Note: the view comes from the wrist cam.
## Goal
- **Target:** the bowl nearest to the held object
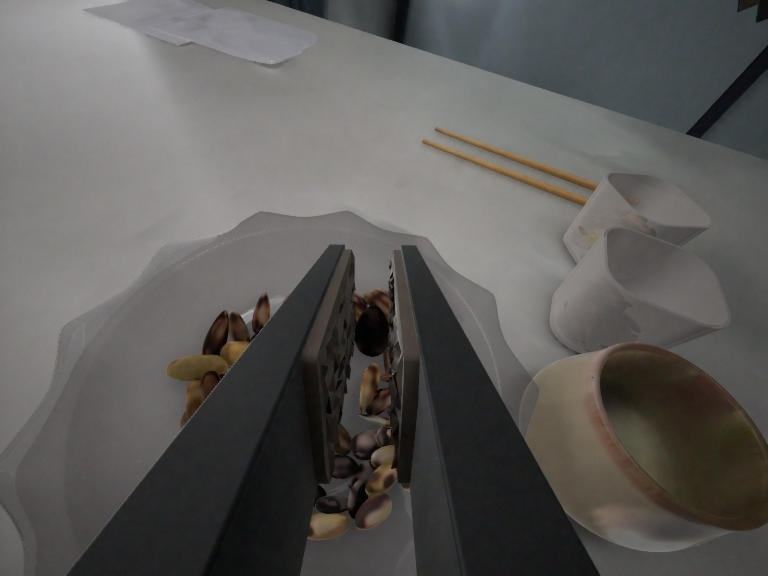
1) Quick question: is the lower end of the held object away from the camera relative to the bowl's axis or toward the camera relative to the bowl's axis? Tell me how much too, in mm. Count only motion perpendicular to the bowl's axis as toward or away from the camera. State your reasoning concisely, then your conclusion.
Leading end at (372, 330), bowl at (311, 358)
Gap along the axis ≈ 35.4 mm
Pushed straight in, it lands at (363, 375)
Its miss has a component of 18.1 px toward the camera
Scale that way ≈ 2.48 px/mm
Offset = 18.1 / 2.48 = 7.3 mm
Answer: toward, 7.3 mm
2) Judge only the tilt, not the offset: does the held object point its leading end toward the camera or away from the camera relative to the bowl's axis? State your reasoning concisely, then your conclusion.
If it were straight, the held object would be seen about 29° from end-on
It's seen about 5° from end-on
Its rear end leans 29 - 5 = 24° toward the camera, so its leading end points away from the camera
Answer: away
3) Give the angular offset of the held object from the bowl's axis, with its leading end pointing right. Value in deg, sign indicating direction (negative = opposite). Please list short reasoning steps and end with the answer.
Leading end at (372, 330)
10 mm back along its center line: (374, 327)
If it were straight, that would be at (376, 312)
The difference has a component of 3.1 px left
At about 3.8 px/mm, that's 3.1 / 3.8 = 0.8 mm
Its rear end leans asin(0.8 / 10) = 5° that way, so its leading end points right
Answer: 5
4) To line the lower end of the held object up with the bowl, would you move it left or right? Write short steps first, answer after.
Leading end at (372, 330), bowl at (311, 358)
Gap along the axis ≈ 35.4 mm
Pushed straight in, it lands at (363, 375)
Its miss has a component of 52.7 px right
Scale that way ≈ 2.62 px/mm
Offset = 52.7 / 2.62 = 20.1 mm
Answer: left
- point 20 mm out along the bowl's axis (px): (307, 334)
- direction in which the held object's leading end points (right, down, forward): [-0.07, 0.23, 0.97]
